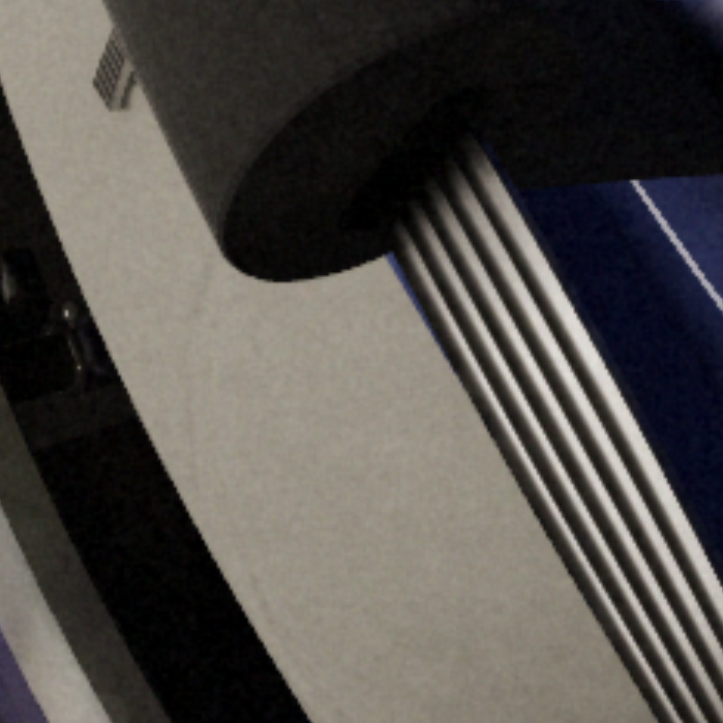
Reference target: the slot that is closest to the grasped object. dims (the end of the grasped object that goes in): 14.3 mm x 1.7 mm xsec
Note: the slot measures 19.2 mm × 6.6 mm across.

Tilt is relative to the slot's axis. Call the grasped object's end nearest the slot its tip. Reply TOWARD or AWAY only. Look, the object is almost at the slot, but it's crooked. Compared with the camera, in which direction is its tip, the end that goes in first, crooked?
AWAY

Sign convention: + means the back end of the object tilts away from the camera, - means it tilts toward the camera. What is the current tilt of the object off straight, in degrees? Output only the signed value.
-9

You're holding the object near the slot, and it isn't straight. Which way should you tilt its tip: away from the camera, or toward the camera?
toward

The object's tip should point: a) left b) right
a

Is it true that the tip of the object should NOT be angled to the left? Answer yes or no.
no
